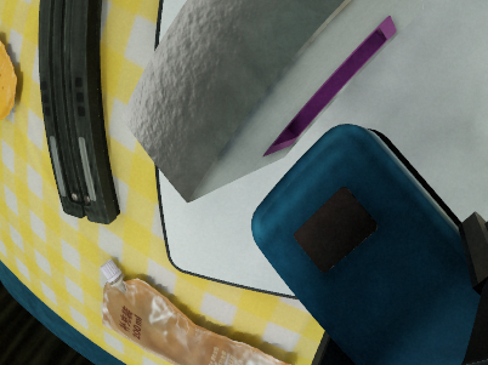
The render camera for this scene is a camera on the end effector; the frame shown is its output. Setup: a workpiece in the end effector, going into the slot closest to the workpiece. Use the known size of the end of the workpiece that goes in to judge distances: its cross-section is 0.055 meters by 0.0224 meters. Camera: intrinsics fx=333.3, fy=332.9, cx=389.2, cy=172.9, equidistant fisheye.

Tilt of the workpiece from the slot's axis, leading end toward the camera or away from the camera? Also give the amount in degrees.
12° away
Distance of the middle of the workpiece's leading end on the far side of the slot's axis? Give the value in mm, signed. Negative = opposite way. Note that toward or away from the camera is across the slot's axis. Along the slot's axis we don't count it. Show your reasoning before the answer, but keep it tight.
Leading end at (303, 169), slot at (331, 88)
Gap along the axis ≈ 14.8 mm
Pushed straight in, it lands at (273, 139)
Its miss has a component of 5.3 px toward the camera
Scale that way ≈ 0.64 px/mm
Offset = 5.3 / 0.64 = 8.3 mm
=> -8.3
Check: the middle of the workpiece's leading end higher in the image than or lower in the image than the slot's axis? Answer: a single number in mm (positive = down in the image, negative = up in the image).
27.1
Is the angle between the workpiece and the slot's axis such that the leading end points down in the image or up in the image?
up
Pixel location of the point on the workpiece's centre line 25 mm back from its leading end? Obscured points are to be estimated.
(349, 227)
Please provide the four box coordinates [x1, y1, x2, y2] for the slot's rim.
[271, 27, 387, 146]
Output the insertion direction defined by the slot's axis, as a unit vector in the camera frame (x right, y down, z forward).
[-0.71, -0.70, -0.08]
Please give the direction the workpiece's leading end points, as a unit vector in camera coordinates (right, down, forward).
[-0.65, -0.75, 0.14]
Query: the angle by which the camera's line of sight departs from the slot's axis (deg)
77
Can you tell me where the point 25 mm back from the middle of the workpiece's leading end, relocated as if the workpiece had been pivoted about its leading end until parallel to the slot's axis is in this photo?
(355, 221)
